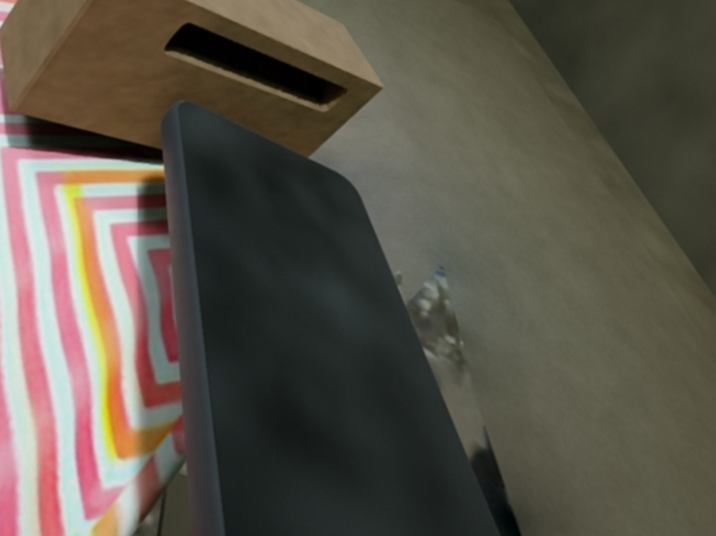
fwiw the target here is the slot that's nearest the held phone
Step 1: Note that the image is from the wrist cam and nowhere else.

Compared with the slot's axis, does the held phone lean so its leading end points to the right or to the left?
Right
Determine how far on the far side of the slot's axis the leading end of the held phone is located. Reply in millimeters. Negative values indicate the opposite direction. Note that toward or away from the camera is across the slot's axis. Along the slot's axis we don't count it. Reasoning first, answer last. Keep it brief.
Leading end at x=262, y=145, slot at x=264, y=72
Gap along the axis ≈ 21.2 mm
Pushed straight in, it lands at x=241, y=100
Its miss has a component of 14.6 px further from the camera
Scale that way ≈ 1.85 px/mm
Offset = 14.6 / 1.85 = 7.9 mm
=> 7.9
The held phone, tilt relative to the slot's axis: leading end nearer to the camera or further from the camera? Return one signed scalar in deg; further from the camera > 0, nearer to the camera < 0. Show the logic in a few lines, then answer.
If it were straight, the held phone would be seen about 56° from end-on
It's seen about 40° from end-on
Its back end leans 56 - 40 = 16° nearer to the camera, so its leading end points further from the camera
=> 16
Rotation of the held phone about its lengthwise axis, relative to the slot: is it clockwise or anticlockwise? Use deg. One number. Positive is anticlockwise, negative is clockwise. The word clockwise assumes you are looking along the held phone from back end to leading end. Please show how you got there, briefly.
Across its leading end, its midline runs from x=254, y=154 to x=269, y=137
Matched to the slot, that would run from x=254, y=154 to x=270, y=137
So it's rolled about 2° anticlockwise
=> 2
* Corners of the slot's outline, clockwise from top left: x=185, y=20, x=350, y=90, x=326, y=113, x=159, y=51
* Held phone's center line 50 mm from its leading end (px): x=293, y=263
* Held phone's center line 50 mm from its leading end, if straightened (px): x=324, y=280
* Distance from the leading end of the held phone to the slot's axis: 13.8 mm
